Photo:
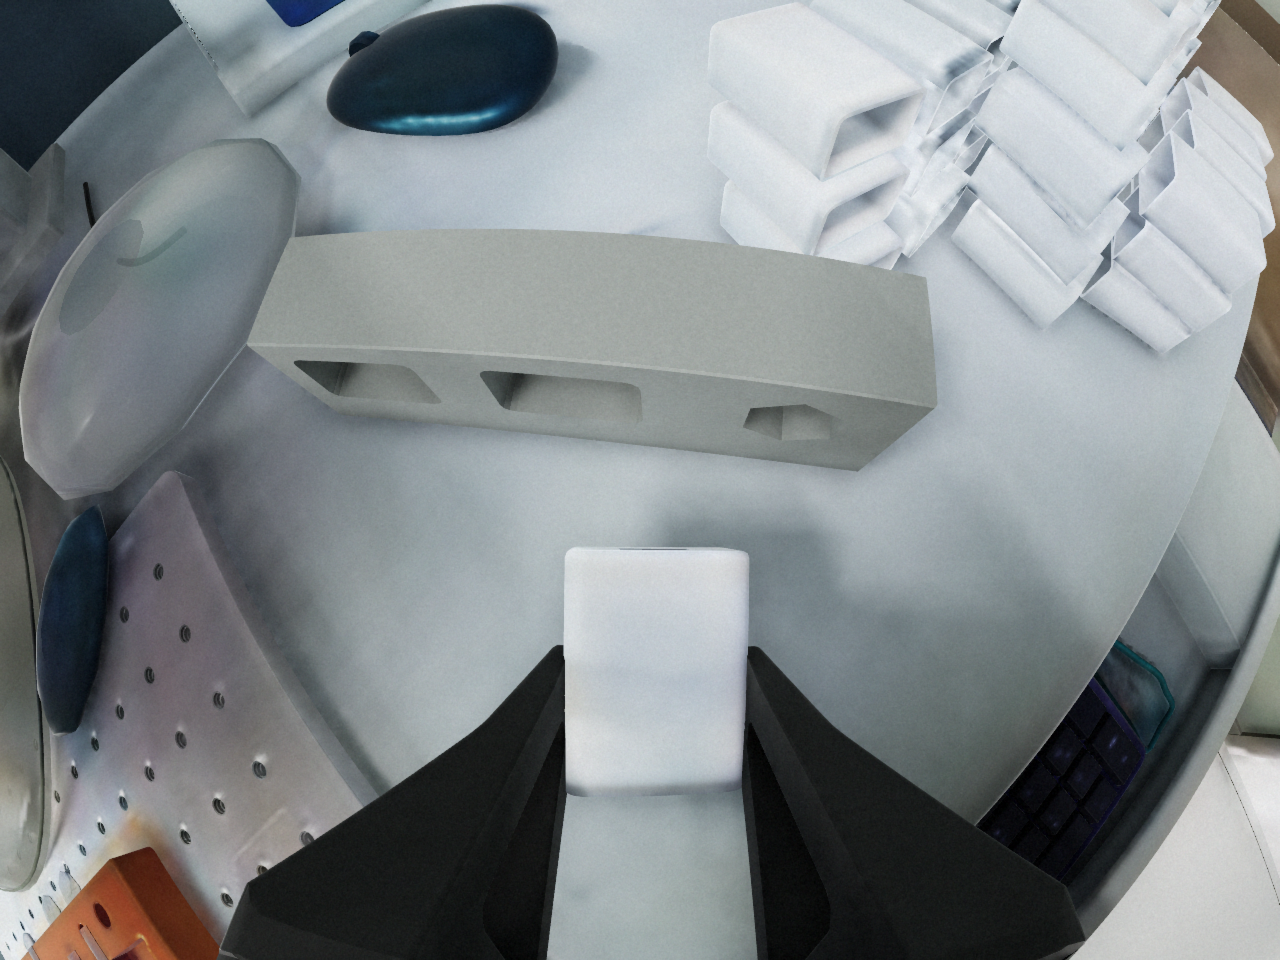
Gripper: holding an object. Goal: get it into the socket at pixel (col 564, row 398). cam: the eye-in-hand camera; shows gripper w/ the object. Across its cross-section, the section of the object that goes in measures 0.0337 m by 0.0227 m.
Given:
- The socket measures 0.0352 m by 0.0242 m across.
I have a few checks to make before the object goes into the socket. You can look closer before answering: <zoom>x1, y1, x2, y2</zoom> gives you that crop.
<zoom>370, 250, 1030, 910</zoom>
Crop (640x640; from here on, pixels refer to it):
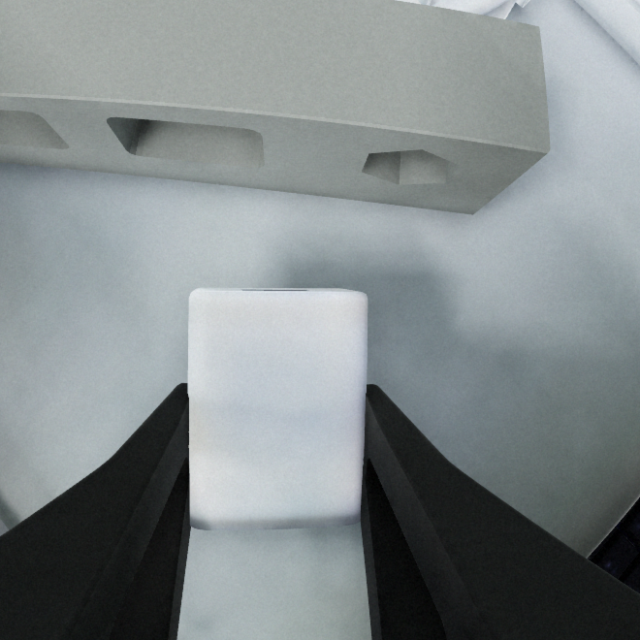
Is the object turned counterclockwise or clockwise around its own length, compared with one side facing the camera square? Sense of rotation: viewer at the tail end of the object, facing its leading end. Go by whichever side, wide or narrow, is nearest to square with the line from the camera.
Clockwise
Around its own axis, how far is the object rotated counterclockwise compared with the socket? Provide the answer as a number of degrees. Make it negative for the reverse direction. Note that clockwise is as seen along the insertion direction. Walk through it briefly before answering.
Across its leading end, its midline runs from (191, 289) to (357, 290)
Matched to the socket, that would run from (192, 288) to (359, 290)
So it's rolled about 7° clockwise
So: -7
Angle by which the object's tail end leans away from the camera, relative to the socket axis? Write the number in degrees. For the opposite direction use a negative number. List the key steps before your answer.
If it were straight, the object would be seen about 83° from end-on
It's seen about 92° from end-on
Its tail end leans 92 - 83 = 9° away from the camera, so its leading end points toward the camera
So: 9
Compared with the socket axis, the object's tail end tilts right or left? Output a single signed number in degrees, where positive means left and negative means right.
-7
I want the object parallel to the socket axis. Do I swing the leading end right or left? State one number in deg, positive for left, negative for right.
-7
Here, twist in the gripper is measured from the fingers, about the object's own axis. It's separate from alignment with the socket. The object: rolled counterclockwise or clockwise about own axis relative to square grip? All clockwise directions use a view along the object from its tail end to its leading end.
Clockwise
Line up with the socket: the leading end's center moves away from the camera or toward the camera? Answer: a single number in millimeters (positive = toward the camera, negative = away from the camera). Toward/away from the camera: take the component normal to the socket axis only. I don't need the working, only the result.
-12.1
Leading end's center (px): (275, 290)
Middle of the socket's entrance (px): (188, 143)
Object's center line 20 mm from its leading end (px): (274, 389)
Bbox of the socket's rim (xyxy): [102, 116, 264, 169]
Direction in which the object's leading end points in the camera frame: [0.01, -1.00, 0.08]
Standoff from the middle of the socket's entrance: 32.2 mm
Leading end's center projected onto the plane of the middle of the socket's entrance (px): (293, 139)
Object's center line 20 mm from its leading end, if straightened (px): (262, 390)
